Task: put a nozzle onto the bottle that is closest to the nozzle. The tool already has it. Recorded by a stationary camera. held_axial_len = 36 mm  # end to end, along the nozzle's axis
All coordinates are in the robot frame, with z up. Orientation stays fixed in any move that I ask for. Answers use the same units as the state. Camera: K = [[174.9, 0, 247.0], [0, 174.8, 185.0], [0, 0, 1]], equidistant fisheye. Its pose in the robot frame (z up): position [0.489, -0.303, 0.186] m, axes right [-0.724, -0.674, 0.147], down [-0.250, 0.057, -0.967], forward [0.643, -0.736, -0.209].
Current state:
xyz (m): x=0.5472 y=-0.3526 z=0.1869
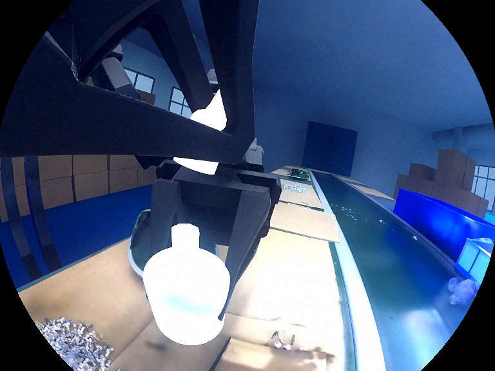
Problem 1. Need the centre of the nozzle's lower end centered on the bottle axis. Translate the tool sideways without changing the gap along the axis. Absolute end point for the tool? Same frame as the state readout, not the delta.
x=0.5504 y=-0.3520 z=0.1869
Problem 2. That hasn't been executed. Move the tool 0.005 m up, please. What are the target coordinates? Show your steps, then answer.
Now at x=0.5472 y=-0.3526 z=0.1869
Move by x=0.0000 y=0.0000 z=0.0050
x: 0.5472 + 0.0000 = 0.5472
y: -0.3526 + 0.0000 = -0.3526
z: 0.1869 + 0.0050 = 0.1919
So: x=0.5472 y=-0.3526 z=0.1919
